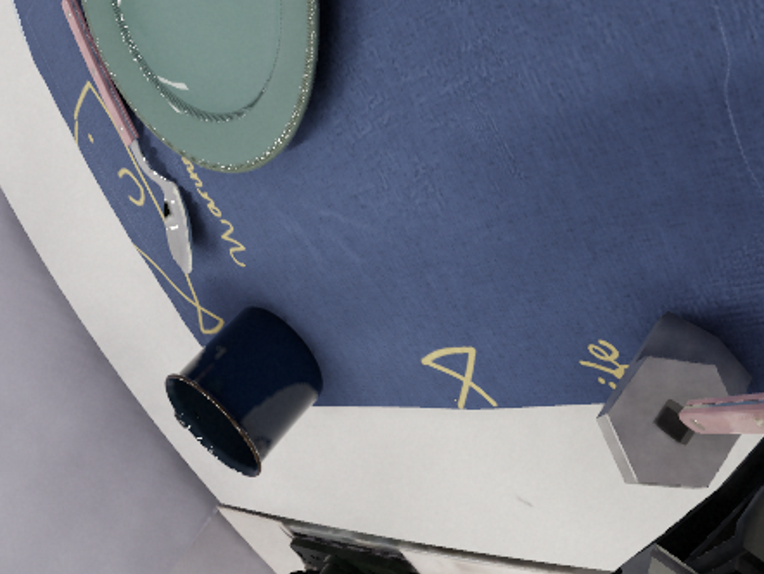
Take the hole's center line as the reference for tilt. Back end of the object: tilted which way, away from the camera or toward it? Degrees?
Away from the camera, 3°

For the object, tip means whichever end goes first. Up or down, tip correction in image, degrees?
Down 6°

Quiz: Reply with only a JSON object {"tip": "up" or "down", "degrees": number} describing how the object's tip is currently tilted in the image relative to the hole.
{"tip": "up", "degrees": 6}

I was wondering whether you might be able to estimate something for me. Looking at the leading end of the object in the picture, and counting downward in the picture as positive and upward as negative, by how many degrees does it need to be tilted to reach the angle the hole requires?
+6°
